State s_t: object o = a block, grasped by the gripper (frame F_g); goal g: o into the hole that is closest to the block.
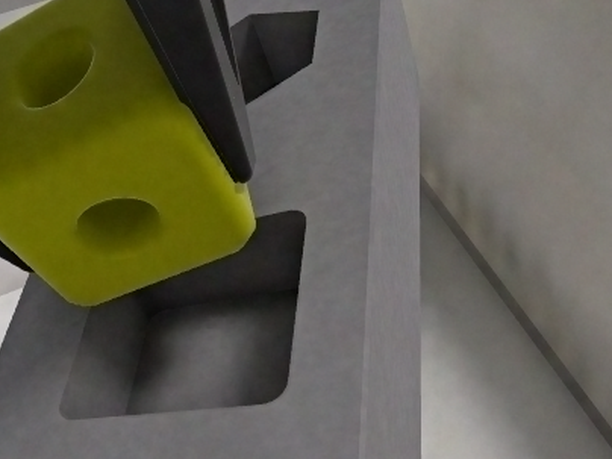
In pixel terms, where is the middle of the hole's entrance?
(181, 313)
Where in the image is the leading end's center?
(154, 208)
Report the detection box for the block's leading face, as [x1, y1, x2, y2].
[68, 102, 262, 316]
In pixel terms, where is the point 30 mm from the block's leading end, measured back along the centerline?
(63, 84)
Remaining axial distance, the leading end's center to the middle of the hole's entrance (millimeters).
5.2 mm
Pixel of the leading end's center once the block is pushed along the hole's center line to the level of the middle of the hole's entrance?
(167, 229)
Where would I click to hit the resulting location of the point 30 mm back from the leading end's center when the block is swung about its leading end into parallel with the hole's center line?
(63, 56)
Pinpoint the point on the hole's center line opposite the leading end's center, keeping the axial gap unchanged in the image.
(167, 291)
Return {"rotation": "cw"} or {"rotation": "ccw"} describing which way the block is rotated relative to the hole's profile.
{"rotation": "ccw"}
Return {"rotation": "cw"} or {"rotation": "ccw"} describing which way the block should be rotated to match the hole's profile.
{"rotation": "cw"}
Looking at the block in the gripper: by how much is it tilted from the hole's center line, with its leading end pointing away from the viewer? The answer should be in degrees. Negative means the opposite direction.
12
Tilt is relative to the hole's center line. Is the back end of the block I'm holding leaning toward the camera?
Yes.
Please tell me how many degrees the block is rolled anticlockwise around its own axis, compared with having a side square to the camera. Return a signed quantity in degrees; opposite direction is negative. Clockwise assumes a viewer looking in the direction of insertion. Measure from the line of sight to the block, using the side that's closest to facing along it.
-21
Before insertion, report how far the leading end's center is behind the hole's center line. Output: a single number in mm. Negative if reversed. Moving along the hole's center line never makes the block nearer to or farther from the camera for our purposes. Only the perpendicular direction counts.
20.9
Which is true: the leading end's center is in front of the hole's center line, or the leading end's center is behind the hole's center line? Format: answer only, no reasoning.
behind
